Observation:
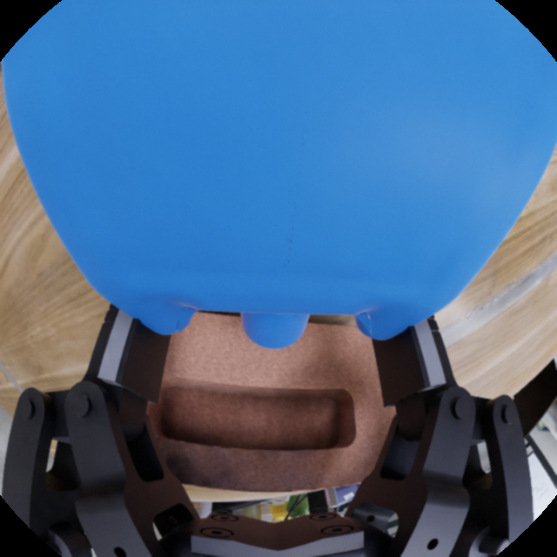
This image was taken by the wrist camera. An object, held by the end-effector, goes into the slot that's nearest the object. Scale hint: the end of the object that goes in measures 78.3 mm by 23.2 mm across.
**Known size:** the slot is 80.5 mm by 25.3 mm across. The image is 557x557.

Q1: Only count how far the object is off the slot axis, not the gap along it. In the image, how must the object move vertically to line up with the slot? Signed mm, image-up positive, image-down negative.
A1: -26 mm

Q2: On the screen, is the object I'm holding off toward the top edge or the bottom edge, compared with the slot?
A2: top

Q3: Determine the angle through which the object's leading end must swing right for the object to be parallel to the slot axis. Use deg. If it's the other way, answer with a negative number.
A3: -5

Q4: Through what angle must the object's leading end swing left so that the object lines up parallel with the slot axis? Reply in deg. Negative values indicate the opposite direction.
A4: 5

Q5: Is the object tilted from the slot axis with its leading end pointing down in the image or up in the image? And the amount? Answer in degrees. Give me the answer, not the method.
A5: 0°

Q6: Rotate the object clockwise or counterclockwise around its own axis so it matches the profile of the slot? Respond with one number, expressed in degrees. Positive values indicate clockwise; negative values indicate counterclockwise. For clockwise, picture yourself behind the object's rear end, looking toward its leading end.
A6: 1
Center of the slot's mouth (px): (254, 418)
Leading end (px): (273, 320)
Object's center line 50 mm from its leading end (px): (292, 153)
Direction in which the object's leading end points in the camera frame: [-0.07, 0.64, 0.77]
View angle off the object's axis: 30°

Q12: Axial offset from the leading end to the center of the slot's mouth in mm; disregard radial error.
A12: Unclear from nearly end-on: about 23 to 34 mm. A look from the side would help.
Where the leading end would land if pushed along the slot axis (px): (262, 356)
